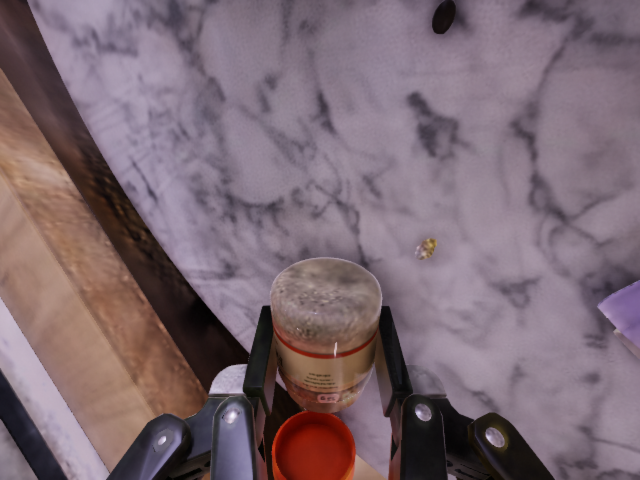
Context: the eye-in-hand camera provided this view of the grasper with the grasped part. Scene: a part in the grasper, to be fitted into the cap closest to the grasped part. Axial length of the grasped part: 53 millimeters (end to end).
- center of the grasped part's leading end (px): (324, 371)
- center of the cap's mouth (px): (313, 445)
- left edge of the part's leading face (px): (284, 371)
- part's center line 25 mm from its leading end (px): (325, 332)
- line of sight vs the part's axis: 38 deg
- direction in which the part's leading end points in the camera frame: [0.00, 0.91, 0.42]
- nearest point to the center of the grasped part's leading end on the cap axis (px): (313, 373)
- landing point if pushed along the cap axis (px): (324, 442)
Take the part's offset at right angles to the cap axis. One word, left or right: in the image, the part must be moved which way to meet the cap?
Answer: left
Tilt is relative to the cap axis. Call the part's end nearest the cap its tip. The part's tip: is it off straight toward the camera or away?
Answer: Away, by 12°.
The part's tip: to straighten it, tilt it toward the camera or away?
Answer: Toward, by 12°.
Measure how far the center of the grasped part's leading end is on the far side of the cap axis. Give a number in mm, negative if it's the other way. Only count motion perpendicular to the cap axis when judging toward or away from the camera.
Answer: 1.3
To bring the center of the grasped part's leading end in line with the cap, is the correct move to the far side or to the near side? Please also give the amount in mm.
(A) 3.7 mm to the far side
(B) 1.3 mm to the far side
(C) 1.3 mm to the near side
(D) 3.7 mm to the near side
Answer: C
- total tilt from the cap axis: 12 deg
